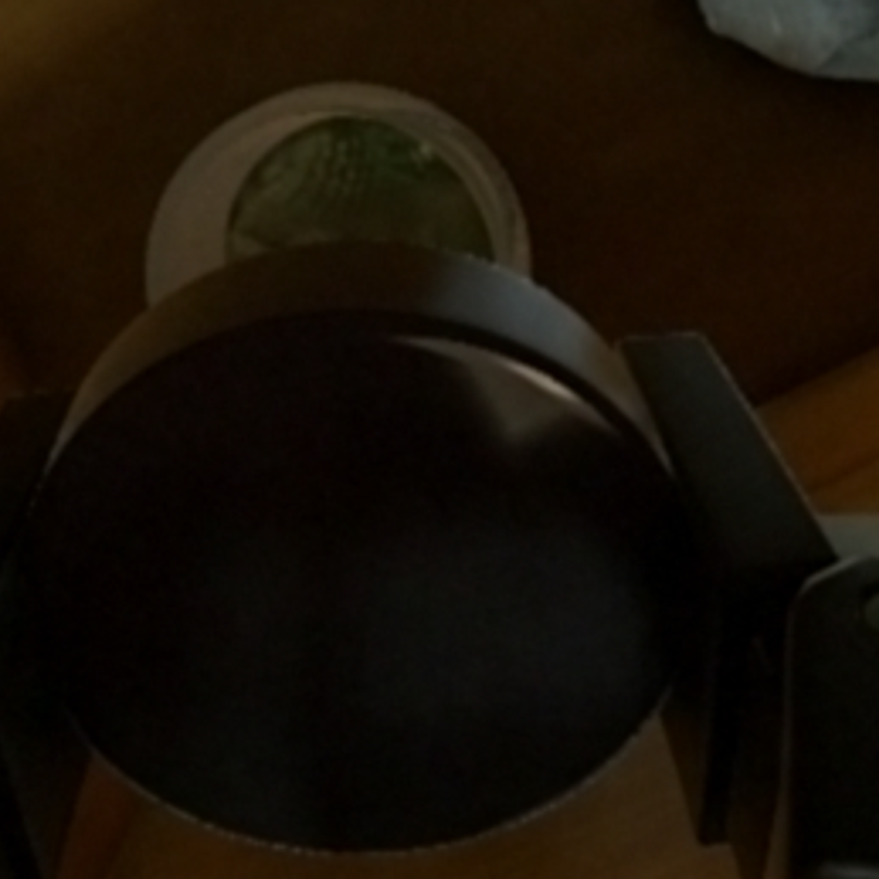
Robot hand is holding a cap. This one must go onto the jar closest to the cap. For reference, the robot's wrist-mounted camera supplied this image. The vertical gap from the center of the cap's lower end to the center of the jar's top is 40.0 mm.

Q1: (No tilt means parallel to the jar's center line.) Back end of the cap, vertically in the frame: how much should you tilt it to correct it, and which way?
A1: 16°, up

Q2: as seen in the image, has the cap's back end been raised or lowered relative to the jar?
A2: it's been lowered.

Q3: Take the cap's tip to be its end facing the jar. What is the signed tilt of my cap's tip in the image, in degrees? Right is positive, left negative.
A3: -5°

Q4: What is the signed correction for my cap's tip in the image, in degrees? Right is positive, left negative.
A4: 5°

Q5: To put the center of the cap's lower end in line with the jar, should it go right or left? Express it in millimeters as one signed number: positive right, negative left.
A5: -7

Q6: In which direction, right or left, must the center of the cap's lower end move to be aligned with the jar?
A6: left

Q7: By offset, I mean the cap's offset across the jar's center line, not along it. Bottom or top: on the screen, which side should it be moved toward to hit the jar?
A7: top

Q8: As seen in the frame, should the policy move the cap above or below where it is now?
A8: Above
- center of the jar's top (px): (328, 279)
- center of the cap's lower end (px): (358, 528)
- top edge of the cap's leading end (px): (359, 235)
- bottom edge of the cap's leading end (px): (357, 749)
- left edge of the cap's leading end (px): (58, 534)
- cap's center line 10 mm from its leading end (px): (358, 615)
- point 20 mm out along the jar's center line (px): (299, 304)
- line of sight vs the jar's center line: 9°
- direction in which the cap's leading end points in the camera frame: [0.02, -0.58, 0.81]
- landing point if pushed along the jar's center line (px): (396, 409)
